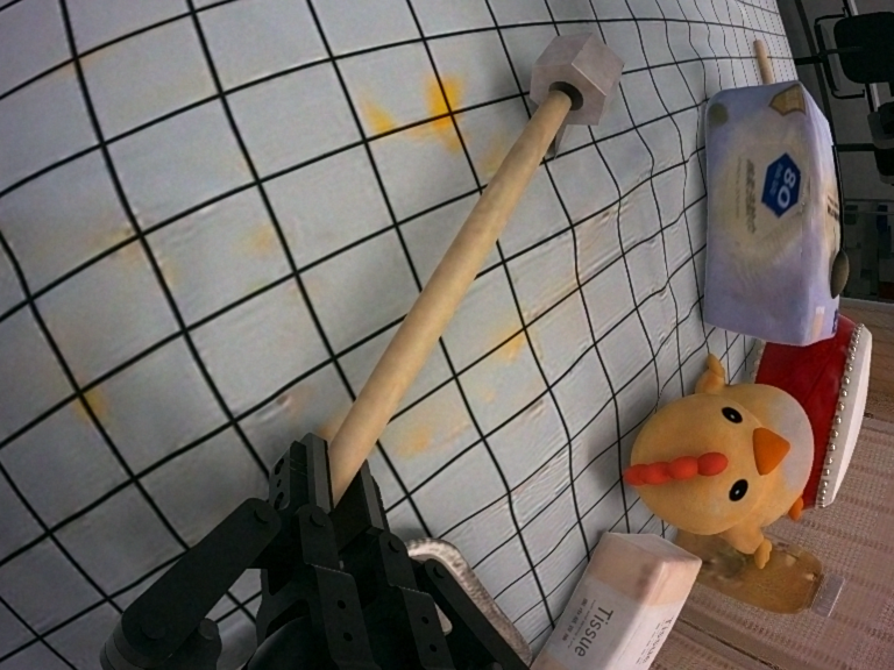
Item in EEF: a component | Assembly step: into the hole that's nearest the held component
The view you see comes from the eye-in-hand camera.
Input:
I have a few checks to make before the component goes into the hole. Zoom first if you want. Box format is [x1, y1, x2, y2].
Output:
[510, 50, 630, 170]
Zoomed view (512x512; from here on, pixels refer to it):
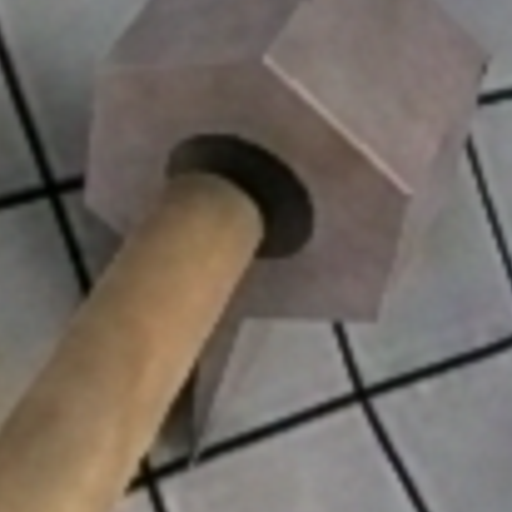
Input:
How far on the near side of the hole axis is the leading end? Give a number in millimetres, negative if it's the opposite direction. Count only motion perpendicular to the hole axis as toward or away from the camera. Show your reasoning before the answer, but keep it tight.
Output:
Leading end at (216, 207), hole at (238, 198)
Gap along the axis ≈ 0.1 mm
Pushed straight in, it lands at (216, 207)
Its miss has a component of 19.4 px to the far side
Scale that way ≈ 6.18 px/mm
Offset = 19.4 / 6.18 = 3.1 mm
Final answer: -3.1
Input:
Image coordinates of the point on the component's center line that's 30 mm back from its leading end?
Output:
(102, 388)
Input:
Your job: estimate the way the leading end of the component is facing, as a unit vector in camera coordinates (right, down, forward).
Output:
[0.50, -0.85, 0.18]
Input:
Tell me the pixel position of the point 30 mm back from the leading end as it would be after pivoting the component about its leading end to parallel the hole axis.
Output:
(102, 383)
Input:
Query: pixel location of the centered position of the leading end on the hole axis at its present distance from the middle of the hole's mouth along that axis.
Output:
(238, 198)
